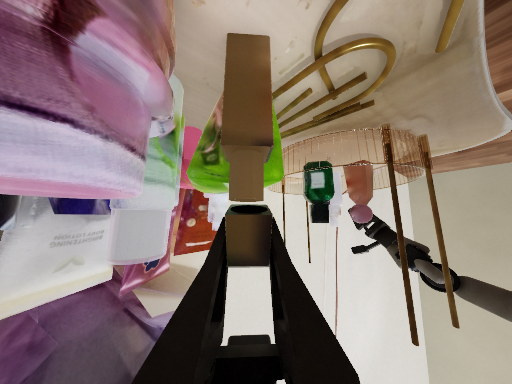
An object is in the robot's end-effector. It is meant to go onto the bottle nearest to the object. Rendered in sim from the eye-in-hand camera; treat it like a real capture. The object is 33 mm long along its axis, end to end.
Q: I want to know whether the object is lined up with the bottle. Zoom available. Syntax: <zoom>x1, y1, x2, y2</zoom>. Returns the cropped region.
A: <zoom>190, 180, 290, 280</zoom>
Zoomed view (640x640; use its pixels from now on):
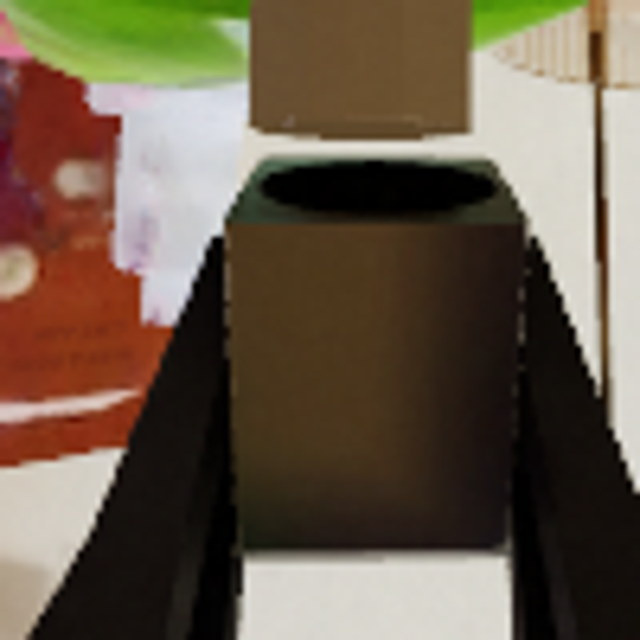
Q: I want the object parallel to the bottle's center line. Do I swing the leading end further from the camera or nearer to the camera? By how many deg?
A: 16 degrees further
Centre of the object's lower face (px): (377, 184)
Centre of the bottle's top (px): (362, 130)
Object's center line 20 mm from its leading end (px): (375, 369)
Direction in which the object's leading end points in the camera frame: [0.02, -0.99, -0.11]
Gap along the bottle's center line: 5.2 mm
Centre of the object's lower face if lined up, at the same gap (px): (361, 182)
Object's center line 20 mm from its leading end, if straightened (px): (375, 384)
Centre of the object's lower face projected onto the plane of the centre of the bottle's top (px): (378, 134)
